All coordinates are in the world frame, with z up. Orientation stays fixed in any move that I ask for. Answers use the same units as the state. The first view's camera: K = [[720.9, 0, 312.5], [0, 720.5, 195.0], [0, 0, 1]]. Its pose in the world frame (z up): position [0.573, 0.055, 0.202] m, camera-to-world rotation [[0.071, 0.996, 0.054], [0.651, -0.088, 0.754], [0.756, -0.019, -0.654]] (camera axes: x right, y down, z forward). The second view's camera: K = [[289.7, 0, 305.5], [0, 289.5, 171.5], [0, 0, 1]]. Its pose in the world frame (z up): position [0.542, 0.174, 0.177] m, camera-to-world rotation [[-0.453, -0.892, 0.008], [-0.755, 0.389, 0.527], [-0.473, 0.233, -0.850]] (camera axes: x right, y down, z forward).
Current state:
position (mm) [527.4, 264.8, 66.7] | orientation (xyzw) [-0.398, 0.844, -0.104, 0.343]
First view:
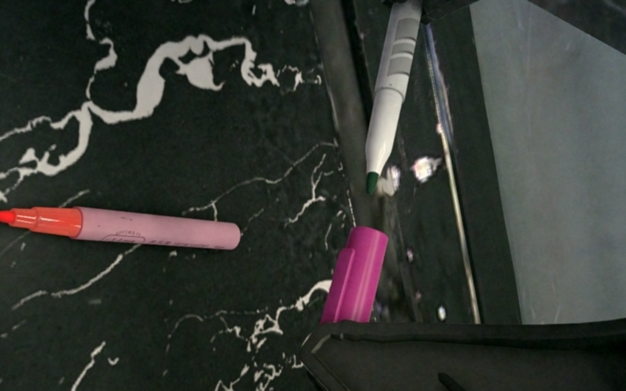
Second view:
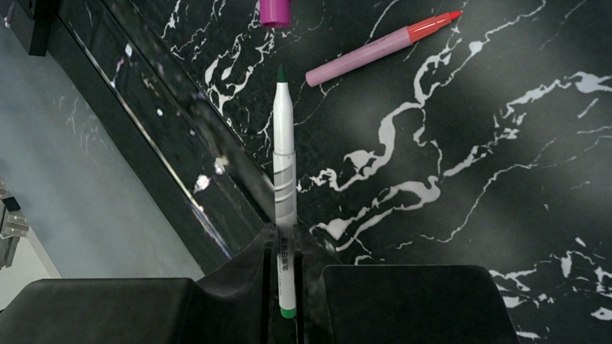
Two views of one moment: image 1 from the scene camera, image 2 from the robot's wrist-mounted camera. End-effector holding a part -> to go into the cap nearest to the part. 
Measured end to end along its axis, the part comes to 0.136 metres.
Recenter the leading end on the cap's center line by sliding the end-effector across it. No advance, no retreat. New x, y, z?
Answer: [527.0, 264.2, 71.0]
